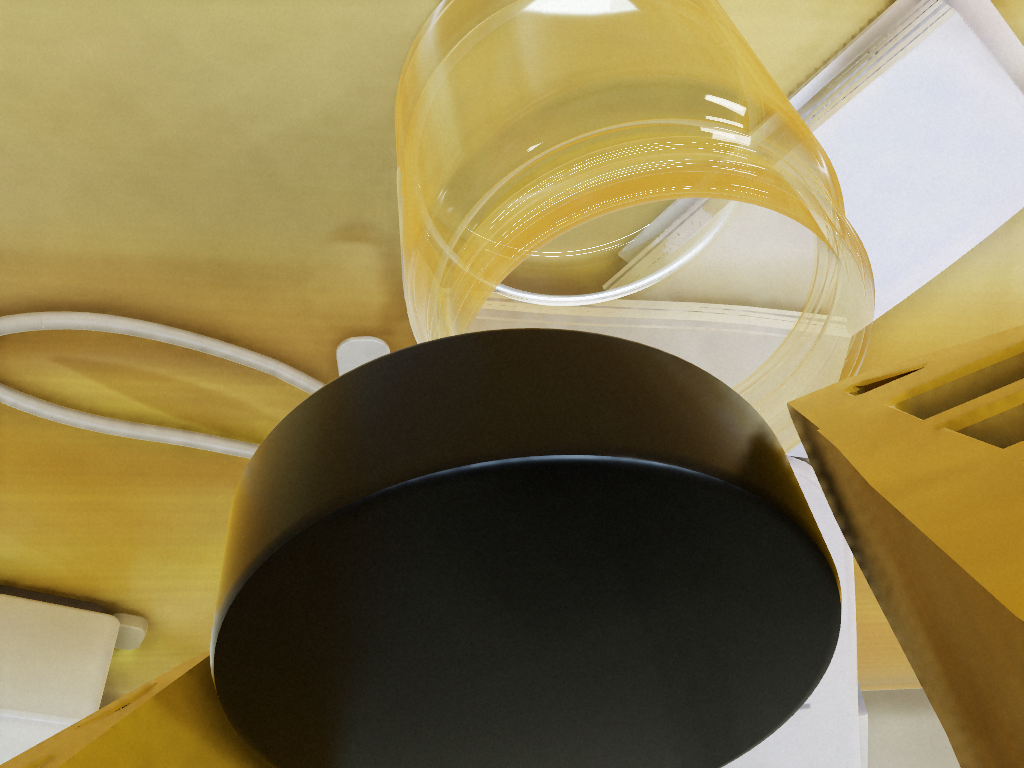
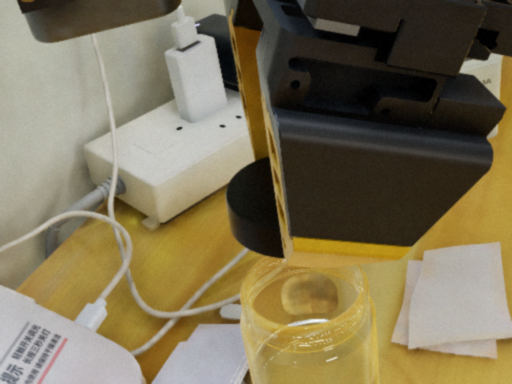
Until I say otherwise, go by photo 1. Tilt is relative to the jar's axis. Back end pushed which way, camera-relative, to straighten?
Away from the camera.
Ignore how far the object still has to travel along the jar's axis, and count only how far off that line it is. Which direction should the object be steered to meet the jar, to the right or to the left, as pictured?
It should be steered to the right.
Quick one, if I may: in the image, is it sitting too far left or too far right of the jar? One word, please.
left
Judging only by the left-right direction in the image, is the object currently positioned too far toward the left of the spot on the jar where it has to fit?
Yes
